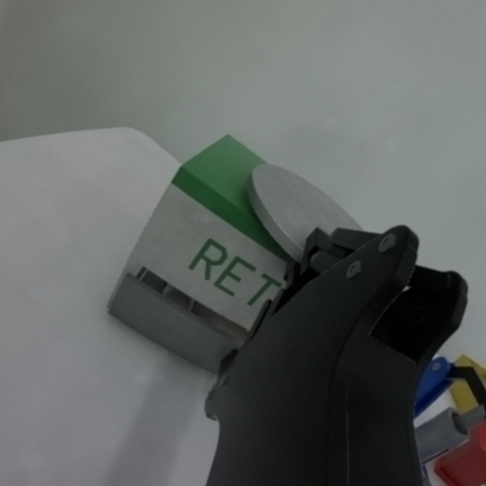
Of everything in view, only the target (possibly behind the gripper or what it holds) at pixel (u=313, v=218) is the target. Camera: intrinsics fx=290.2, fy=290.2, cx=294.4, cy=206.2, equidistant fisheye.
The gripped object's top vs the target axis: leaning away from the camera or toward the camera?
toward
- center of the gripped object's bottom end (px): (321, 229)
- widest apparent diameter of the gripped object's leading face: 179 px
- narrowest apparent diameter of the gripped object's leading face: 63 px
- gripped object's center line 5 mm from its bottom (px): (326, 223)
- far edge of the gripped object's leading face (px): (334, 211)
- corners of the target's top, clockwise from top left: (179, 165), (227, 133), (372, 242), (420, 327)
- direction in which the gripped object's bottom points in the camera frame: [-0.61, 0.72, 0.33]
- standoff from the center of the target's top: 6.8 mm
